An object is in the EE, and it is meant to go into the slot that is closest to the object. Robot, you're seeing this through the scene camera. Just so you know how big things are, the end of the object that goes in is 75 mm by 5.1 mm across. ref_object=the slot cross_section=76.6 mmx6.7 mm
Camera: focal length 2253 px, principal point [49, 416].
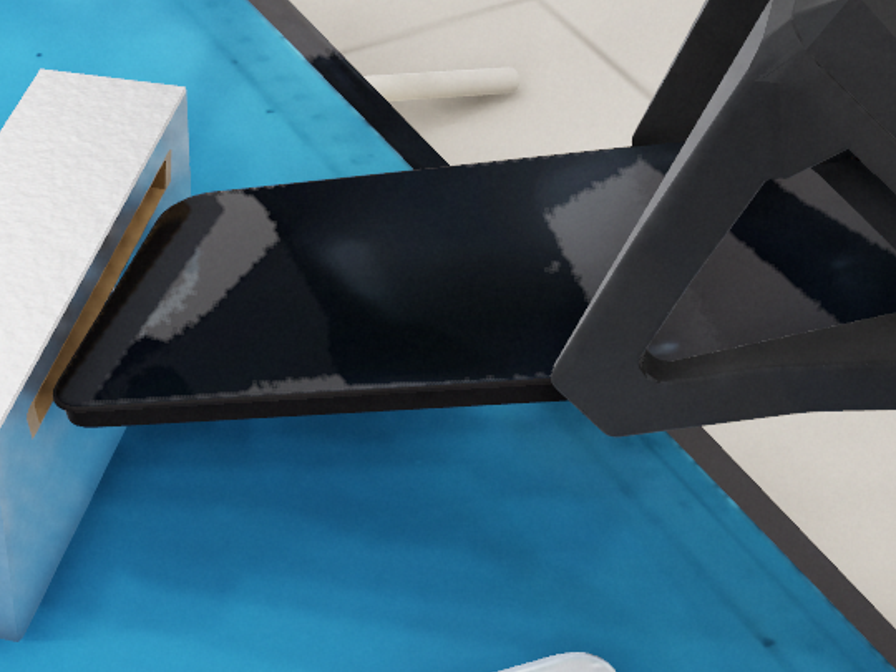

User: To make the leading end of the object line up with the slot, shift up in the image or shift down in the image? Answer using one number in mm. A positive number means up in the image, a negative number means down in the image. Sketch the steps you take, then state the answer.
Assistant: Leading end at [111, 305], slot at [105, 286]
Gap along the axis ≈ 1.4 mm
Pushed straight in, it lands at [104, 304]
Its miss has a component of 18.3 px down in the image
Scale that way ≈ 5.32 px/mm
Offset = 18.3 / 5.32 = 3.4 mm
Answer: 3.4
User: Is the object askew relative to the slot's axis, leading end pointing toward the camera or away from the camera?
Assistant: Away
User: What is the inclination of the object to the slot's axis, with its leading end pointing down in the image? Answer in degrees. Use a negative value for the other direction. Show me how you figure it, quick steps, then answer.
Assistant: Leading end at [111, 305]
50 mm back along its center line: [363, 287]
If it were straight, that would be at [372, 346]
The difference has a component of 57.1 px up in the image
At about 5.58 px/mm, that's 57.1 / 5.58 = 10.2 mm
Its back end leans asin(10.2 / 50) = 12° that way, so its leading end points down in the image
Answer: 12
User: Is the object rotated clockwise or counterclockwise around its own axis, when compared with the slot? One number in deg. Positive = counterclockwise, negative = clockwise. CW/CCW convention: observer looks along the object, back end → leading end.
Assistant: -4
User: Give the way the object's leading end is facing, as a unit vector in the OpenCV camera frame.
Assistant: [-0.88, 0.04, 0.47]
